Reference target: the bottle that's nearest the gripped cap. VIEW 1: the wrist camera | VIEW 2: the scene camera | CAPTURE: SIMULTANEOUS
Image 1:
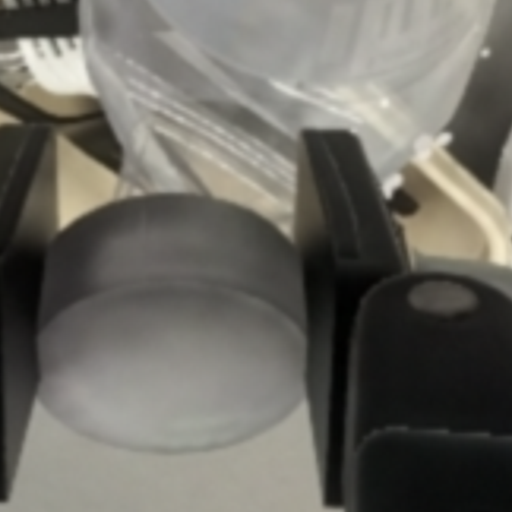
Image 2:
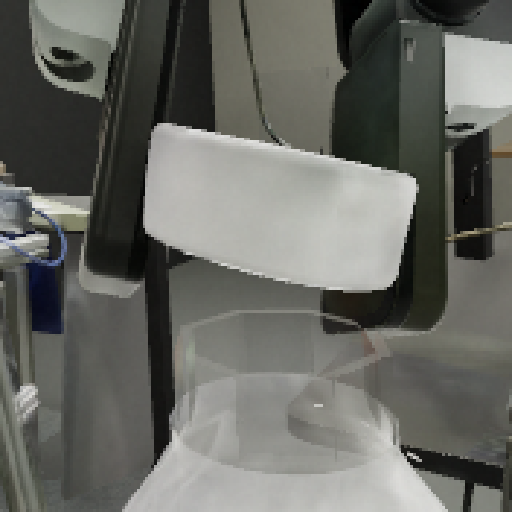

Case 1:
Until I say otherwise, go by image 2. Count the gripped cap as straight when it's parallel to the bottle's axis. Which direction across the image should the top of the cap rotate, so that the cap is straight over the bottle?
Left
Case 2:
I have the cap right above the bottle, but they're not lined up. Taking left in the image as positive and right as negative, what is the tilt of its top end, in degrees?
-14.7°
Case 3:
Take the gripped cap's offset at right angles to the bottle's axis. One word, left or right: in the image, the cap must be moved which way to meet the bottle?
right
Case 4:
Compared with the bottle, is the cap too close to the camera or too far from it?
Too far
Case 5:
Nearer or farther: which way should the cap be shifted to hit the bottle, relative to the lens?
Nearer
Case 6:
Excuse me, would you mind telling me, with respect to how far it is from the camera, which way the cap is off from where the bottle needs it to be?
Too far from the camera
